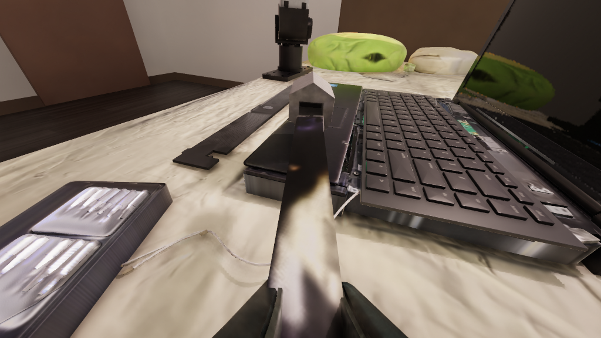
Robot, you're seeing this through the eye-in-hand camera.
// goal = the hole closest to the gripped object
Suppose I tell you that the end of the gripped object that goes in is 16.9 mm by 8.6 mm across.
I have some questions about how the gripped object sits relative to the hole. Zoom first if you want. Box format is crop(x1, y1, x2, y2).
crop(250, 70, 350, 170)
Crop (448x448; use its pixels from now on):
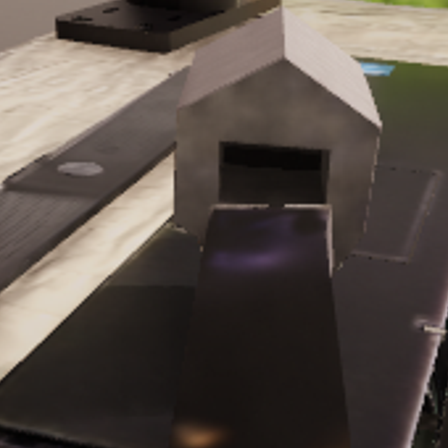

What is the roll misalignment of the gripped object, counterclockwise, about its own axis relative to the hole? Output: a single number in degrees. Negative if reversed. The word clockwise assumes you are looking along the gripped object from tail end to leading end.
7

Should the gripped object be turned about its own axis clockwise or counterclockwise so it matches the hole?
Clockwise

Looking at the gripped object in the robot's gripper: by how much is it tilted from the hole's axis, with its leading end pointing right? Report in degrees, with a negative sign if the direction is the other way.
1

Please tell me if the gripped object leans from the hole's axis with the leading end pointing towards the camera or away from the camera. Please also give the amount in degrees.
Towards, 1 deg

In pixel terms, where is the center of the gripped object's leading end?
(272, 233)

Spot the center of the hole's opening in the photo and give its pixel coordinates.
(273, 176)

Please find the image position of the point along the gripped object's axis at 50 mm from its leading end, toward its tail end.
(266, 433)

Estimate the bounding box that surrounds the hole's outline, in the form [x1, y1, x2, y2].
[215, 140, 332, 210]

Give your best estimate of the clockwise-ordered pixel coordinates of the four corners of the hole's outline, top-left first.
(219, 140), (332, 150), (325, 210), (215, 201)

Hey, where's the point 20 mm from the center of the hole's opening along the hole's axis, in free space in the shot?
(273, 219)

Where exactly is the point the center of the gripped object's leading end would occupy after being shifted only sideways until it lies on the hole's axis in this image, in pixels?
(273, 235)

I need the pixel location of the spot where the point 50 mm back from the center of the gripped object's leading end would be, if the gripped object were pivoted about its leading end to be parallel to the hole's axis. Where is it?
(272, 423)
